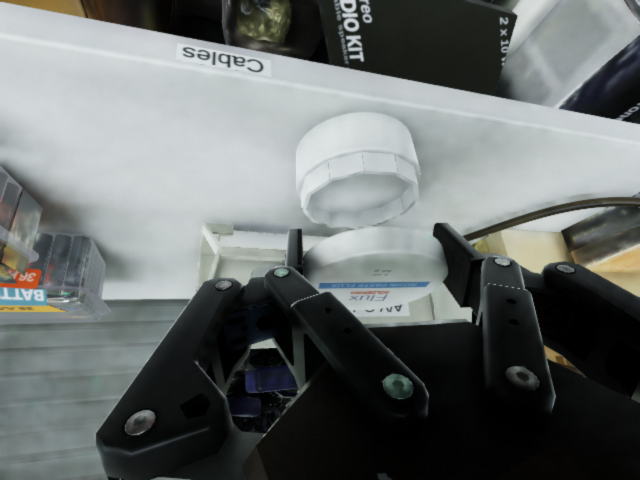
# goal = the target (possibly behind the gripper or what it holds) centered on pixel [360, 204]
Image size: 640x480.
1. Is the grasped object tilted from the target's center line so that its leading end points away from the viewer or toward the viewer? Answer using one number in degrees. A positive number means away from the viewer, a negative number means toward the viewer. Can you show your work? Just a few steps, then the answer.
If it were straight, the grasped object would be seen about 72° from end-on
It's seen about 64° from end-on
Its rear end leans 72 - 64 = 8° toward the viewer, so its leading end points away from the viewer
Answer: 8
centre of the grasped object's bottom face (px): (370, 261)
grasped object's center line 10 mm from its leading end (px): (373, 281)
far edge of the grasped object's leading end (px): (373, 287)
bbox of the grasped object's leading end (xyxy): [300, 224, 442, 288]
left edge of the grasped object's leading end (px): (302, 270)
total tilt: 7°
